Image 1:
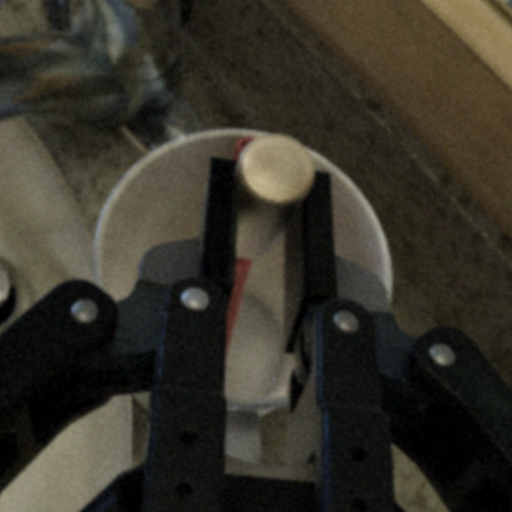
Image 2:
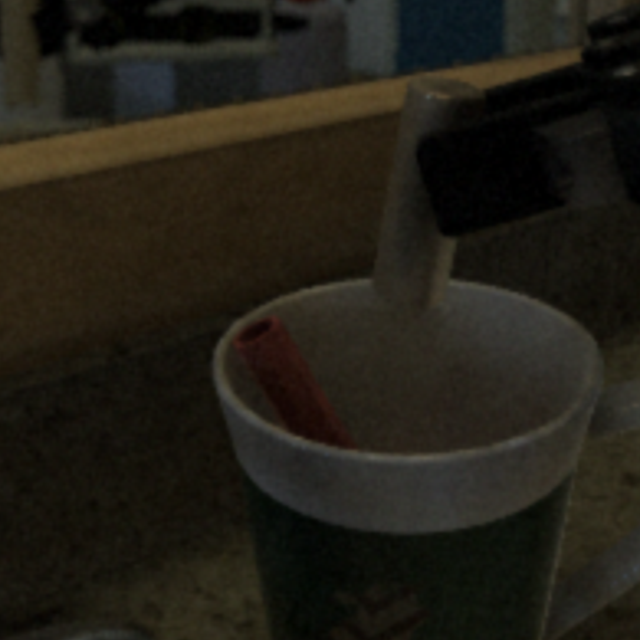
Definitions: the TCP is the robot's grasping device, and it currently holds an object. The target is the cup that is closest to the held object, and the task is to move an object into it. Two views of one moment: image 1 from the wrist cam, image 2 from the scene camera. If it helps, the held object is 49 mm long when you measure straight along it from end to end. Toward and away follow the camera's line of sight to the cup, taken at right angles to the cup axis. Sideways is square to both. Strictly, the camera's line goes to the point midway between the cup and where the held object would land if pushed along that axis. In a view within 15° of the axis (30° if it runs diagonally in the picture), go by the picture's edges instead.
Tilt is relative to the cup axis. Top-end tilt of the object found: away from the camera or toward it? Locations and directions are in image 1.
The top end is tilted 9.6° toward the camera.
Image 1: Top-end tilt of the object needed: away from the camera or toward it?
The top end needs tilting 9.6° away from the camera.
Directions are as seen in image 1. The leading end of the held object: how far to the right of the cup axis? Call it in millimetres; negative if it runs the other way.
-4
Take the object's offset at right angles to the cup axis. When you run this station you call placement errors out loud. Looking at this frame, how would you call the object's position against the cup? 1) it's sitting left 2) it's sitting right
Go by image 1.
1
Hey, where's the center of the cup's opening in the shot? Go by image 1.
(248, 257)
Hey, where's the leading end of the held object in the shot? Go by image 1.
(246, 230)
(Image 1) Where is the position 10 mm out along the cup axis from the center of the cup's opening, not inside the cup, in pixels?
(255, 244)
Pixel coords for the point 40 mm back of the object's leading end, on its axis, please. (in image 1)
(270, 180)
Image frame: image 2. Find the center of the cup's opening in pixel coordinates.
(408, 352)
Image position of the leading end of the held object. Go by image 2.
(407, 292)
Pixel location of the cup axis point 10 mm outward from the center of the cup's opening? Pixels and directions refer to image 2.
(408, 314)
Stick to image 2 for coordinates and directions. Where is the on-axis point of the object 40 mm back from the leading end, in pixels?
(439, 125)
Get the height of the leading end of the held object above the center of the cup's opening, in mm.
17 mm
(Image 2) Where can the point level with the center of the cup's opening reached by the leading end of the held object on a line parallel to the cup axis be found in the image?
(407, 360)
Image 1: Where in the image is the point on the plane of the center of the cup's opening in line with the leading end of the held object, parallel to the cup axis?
(235, 255)
